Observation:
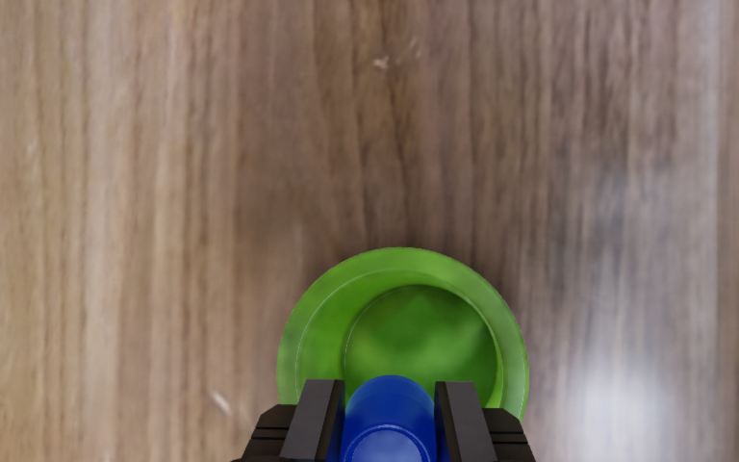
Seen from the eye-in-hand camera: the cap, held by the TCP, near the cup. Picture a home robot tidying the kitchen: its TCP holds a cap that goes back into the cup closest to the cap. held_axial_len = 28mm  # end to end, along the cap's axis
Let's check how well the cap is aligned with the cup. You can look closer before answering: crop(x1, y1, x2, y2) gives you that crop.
crop(230, 92, 600, 462)
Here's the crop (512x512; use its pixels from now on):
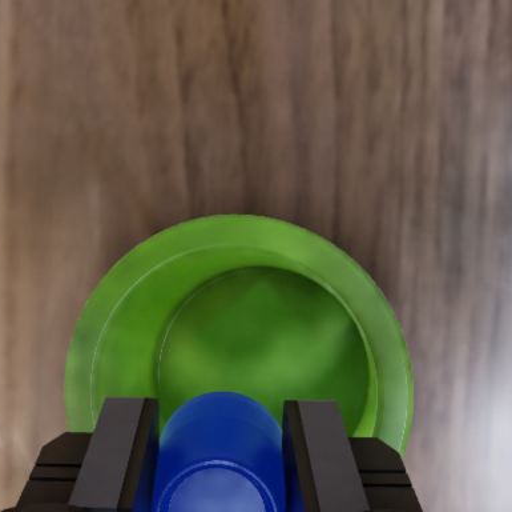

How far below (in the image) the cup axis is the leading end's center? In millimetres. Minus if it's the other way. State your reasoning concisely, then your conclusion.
Leading end at (222, 454), cup at (233, 391)
Gap along the axis ≈ 2.6 mm
Pushed straight in, it lands at (225, 451)
Its miss has a component of 60.4 px down in the image
Scale that way ≈ 6.96 px/mm
Offset = 60.4 / 6.96 = 8.7 mm
Answer: 8.7

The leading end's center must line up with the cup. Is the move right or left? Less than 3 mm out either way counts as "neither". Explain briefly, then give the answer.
Leading end at (222, 454), cup at (233, 391)
Gap along the axis ≈ 2.6 mm
Pushed straight in, it lands at (225, 451)
Its miss has a component of 8.2 px left
Scale that way ≈ 6.79 px/mm
Offset = 8.2 / 6.79 = 1.2 mm
Answer: neither

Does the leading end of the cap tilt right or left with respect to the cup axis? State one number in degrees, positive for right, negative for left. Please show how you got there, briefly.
Leading end at (222, 454)
20 mm back along its center line: (218, 500)
If it were straight, that would be at (198, 476)
The difference has a component of 19.5 px right
At about 7.79 px/mm, that's 19.5 / 7.79 = 2.5 mm
Its back end leans asin(2.5 / 20) = 7° that way, so its leading end points left
Answer: -7

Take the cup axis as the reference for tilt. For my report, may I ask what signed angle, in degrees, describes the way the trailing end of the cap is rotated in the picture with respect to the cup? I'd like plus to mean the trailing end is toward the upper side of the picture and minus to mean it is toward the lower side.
-8°

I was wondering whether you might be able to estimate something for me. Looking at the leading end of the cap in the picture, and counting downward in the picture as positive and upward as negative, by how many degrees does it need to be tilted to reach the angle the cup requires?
+8°

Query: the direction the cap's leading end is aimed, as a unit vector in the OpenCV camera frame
[0.05, -0.07, 1.00]

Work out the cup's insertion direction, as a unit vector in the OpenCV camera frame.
[0.18, 0.07, 0.98]
